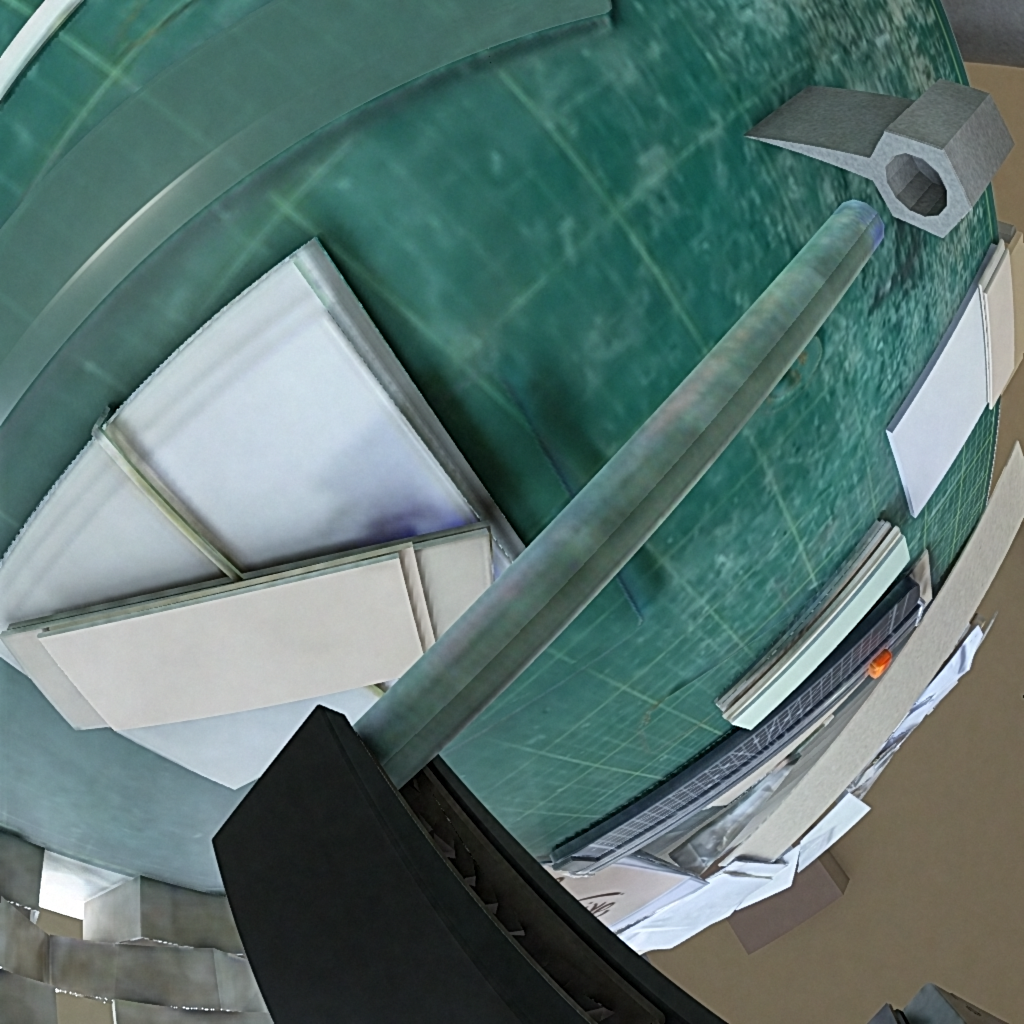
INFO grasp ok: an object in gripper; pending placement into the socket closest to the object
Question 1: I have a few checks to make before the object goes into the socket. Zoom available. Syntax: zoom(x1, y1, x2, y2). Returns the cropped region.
zoom(720, 20, 1010, 310)
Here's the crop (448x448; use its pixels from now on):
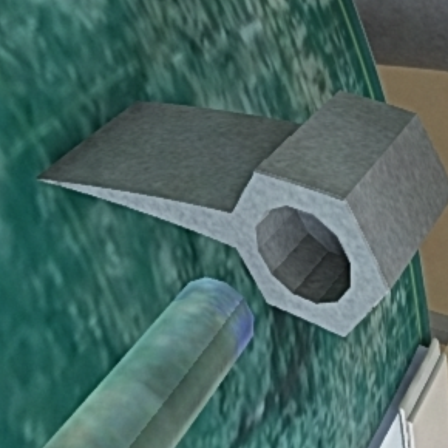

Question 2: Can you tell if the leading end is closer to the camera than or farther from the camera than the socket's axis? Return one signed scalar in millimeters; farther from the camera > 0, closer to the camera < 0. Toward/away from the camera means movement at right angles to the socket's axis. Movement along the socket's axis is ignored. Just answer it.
-5

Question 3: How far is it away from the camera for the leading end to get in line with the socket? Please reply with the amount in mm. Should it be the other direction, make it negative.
5

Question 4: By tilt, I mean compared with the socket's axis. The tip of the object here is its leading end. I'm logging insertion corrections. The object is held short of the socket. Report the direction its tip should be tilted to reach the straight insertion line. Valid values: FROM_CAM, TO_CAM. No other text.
TO_CAM

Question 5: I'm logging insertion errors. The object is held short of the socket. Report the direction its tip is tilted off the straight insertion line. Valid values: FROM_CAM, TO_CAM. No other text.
FROM_CAM
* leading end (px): (220, 309)
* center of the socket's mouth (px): (302, 255)
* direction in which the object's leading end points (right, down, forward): [0.69, -0.72, 0.08]
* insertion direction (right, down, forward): [0.71, -0.69, -0.16]
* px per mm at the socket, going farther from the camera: 4.9
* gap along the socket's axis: 25 mm
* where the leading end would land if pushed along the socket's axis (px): (302, 220)
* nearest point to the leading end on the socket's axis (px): (222, 346)
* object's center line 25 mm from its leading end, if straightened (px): (105, 431)
